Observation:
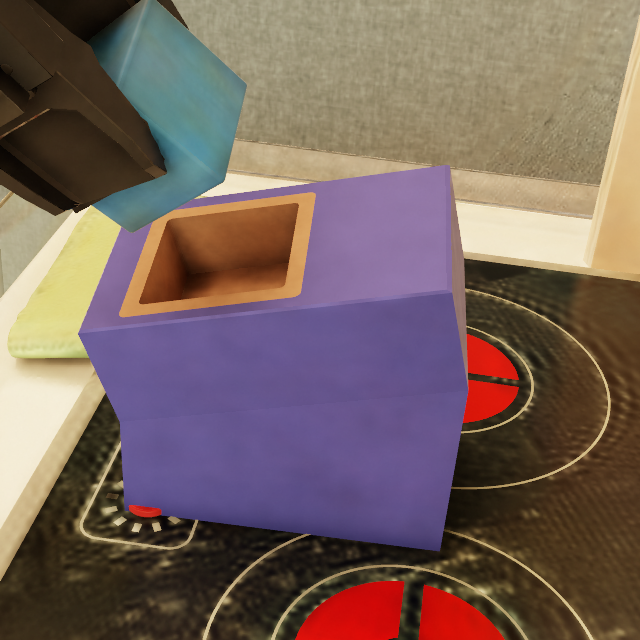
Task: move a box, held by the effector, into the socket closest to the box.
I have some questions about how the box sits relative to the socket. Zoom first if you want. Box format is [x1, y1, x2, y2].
[0, 30, 380, 410]
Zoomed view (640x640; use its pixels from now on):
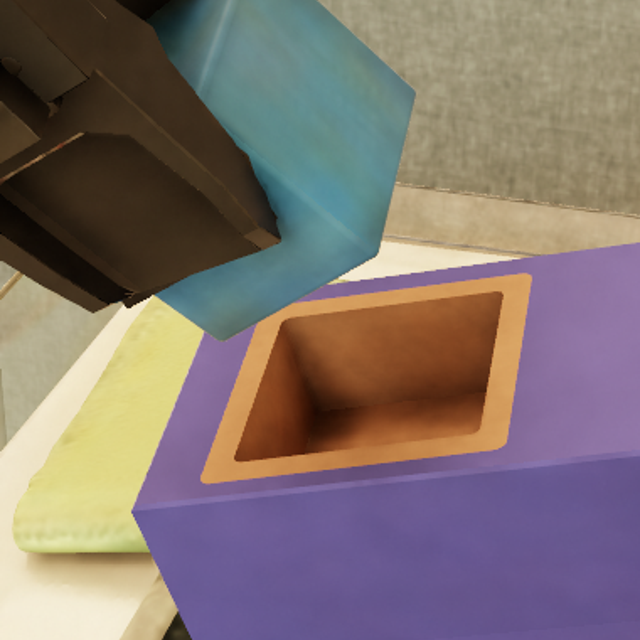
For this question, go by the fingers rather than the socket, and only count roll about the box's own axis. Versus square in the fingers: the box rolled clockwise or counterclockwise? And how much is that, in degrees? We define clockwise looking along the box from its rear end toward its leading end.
8 degrees clockwise
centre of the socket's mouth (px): (374, 372)
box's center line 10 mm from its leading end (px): (263, 172)
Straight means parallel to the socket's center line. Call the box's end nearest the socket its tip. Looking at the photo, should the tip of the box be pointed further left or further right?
It should be pointed further left.
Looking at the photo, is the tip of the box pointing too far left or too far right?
It's pointing too far right.
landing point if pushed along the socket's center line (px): (373, 375)
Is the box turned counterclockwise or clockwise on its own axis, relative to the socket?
clockwise
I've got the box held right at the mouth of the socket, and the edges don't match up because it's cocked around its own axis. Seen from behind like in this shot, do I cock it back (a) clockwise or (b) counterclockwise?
b
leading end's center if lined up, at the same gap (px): (321, 216)
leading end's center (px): (320, 218)
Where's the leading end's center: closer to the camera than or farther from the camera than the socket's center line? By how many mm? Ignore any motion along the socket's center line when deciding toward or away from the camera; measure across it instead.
1 mm closer
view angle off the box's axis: 66 degrees
